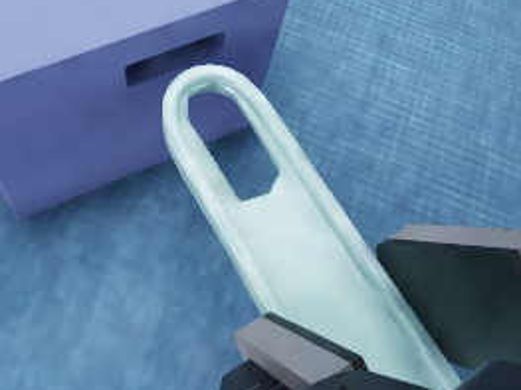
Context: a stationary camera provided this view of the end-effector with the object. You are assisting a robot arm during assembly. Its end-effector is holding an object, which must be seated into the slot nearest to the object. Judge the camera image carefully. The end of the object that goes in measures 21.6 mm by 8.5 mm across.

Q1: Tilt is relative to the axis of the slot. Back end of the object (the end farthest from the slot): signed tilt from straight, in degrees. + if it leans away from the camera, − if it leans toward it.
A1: 2°
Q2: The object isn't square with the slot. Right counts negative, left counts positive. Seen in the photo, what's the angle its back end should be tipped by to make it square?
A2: 5°
